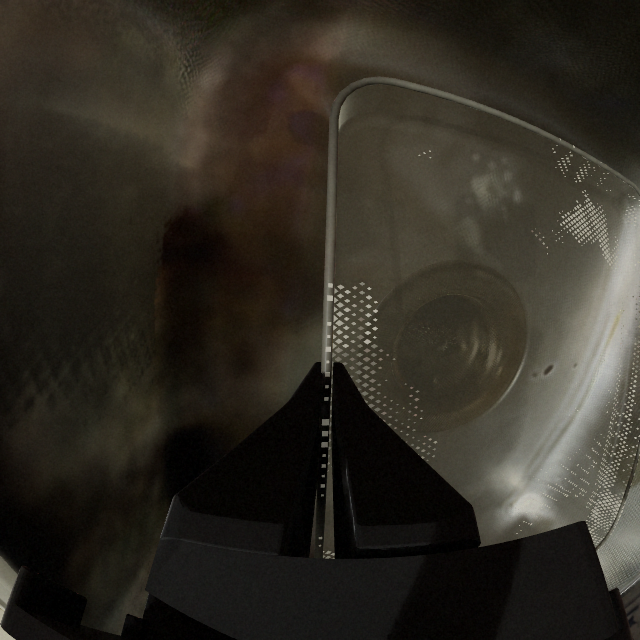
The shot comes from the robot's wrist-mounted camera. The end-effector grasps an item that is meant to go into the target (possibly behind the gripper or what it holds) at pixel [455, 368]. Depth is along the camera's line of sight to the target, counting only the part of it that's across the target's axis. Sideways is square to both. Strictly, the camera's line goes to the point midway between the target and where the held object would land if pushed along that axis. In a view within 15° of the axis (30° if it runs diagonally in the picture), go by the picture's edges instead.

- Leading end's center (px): (531, 392)
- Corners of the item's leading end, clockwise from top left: (337, 114), (620, 206), (586, 527), (318, 612)
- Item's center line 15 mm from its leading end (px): (551, 398)
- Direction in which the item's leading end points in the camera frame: [-0.16, -0.02, 0.99]
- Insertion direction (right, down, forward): [-0.05, -0.34, 0.94]
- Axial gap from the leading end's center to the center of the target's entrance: 50 mm
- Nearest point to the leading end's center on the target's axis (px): (493, 413)
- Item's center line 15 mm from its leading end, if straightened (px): (547, 407)
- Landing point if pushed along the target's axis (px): (488, 352)

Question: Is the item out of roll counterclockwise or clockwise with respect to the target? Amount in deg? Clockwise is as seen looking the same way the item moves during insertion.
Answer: 6° counterclockwise

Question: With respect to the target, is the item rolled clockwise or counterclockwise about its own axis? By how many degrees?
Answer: 6° counterclockwise

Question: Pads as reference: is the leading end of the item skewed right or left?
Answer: Left

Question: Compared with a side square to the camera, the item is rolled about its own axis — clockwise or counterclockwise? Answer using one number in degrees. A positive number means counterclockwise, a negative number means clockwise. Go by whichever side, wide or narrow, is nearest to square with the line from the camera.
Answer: 15

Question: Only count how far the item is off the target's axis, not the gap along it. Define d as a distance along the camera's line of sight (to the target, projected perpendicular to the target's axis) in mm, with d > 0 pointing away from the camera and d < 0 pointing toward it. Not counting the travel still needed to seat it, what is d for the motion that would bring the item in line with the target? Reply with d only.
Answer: -11

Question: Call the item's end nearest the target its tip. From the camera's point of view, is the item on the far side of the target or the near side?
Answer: The far side

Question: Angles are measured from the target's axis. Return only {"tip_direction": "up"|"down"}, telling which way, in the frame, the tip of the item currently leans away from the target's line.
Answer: {"tip_direction": "down"}

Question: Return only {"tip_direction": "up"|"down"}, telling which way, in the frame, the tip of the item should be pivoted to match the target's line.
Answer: {"tip_direction": "up"}
